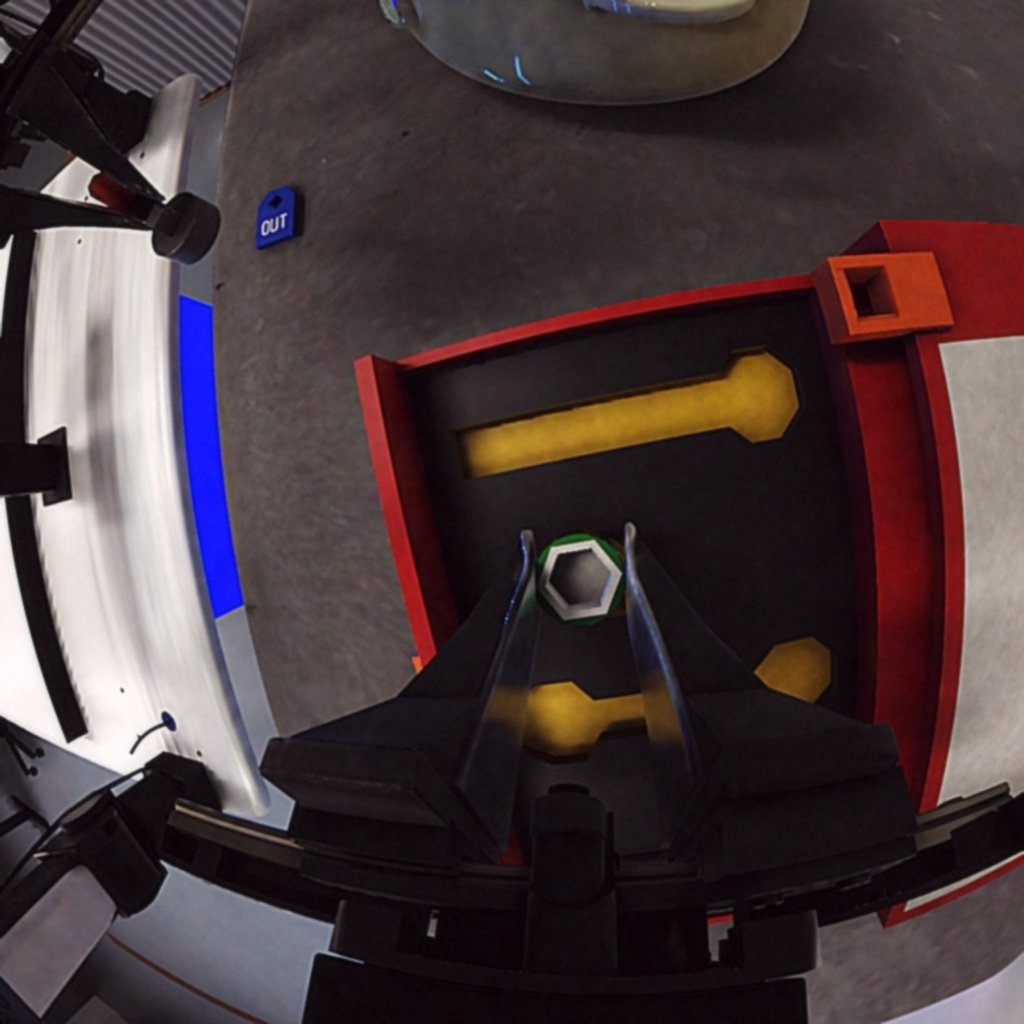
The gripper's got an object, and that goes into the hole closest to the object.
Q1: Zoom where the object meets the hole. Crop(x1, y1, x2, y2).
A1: crop(490, 450, 680, 640)
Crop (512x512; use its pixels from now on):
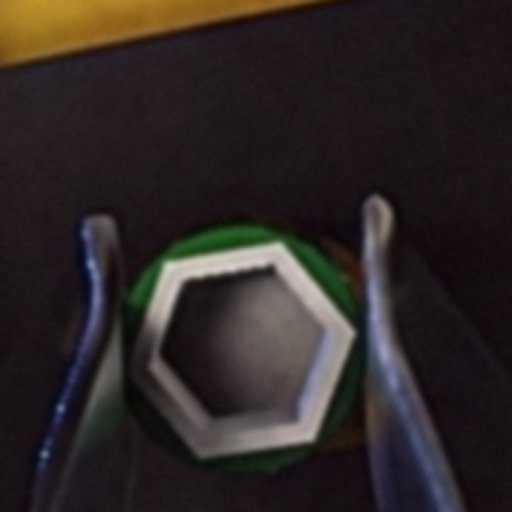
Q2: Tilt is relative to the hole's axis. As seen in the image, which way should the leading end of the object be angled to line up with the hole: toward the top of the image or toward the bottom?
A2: top
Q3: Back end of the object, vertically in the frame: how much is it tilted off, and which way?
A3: 6.4°, up
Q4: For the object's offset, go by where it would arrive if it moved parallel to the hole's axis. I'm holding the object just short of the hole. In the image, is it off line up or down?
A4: up
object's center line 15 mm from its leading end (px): (243, 338)
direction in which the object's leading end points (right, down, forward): [0.16, -0.01, 0.99]
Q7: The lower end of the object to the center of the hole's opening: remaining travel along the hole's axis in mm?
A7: Can't tell exactly from nearly end-on: probably 2 to 19 mm. A look from the side would settle it.
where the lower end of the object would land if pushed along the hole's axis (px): (252, 296)
